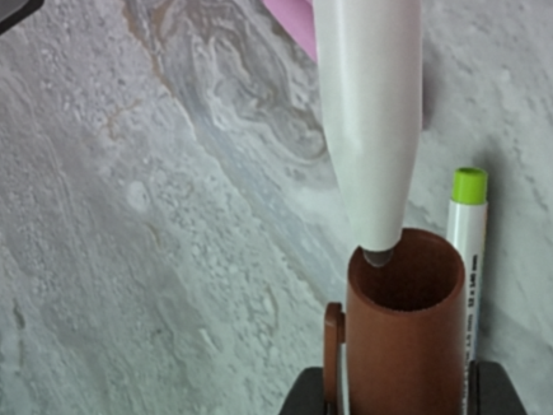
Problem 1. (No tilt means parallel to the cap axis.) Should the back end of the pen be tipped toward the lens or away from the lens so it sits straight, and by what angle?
Toward the lens, 14°
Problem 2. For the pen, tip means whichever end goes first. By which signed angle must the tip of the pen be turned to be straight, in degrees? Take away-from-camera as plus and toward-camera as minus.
+14°
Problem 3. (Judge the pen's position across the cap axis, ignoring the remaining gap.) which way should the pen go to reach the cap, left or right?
right
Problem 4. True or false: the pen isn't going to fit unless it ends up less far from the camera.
False
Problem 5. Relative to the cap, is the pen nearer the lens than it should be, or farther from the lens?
Nearer
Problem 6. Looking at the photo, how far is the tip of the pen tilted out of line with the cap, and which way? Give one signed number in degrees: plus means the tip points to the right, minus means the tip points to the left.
2°
